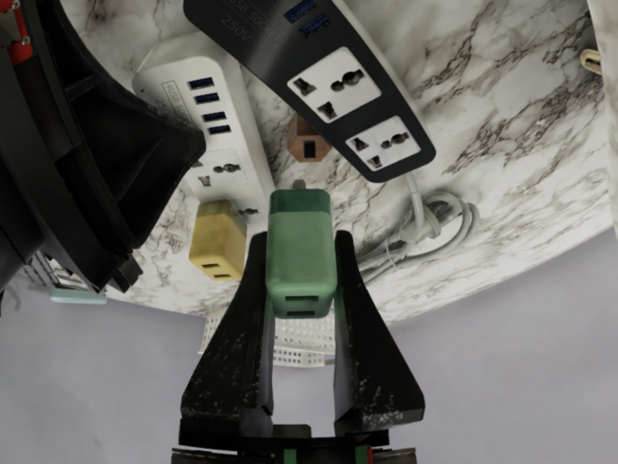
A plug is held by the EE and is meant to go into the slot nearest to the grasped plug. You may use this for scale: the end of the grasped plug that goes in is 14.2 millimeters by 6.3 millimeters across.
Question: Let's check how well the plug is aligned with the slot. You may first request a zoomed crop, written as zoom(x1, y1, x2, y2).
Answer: zoom(160, 60, 380, 280)
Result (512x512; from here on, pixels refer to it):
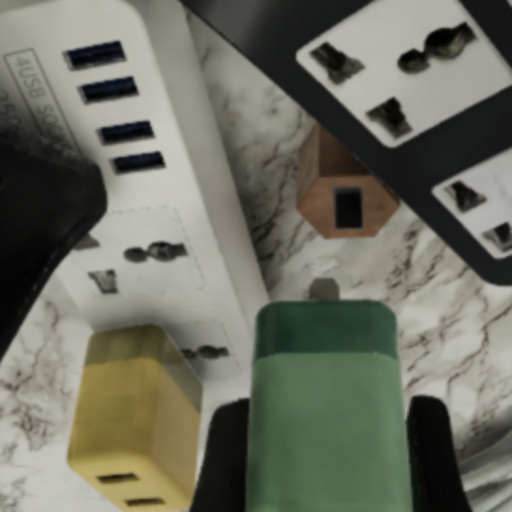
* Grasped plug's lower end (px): (323, 298)
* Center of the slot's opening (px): (348, 208)
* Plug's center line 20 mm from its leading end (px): (325, 374)
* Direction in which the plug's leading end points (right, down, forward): [-0.03, -0.84, 0.54]
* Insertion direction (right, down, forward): [-0.01, -0.87, 0.49]
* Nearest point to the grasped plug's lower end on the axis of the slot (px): (350, 322)
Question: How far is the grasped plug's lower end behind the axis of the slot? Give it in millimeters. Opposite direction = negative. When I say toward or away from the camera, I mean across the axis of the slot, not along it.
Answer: -9.2
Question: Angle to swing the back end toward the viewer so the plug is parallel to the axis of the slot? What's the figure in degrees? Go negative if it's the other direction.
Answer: -3
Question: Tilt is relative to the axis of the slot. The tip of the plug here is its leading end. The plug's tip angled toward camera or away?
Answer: away
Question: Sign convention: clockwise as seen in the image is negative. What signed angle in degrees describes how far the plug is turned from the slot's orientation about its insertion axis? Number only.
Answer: -4
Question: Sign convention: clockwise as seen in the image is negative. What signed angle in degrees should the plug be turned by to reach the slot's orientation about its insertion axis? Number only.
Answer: 4
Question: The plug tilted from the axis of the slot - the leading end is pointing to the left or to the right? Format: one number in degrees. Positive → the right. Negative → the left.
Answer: -1
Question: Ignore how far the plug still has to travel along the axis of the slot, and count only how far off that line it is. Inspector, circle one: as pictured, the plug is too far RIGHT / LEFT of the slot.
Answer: Left
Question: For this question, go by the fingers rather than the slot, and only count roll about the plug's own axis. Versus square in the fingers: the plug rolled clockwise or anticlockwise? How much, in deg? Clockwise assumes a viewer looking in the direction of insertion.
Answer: 1° clockwise
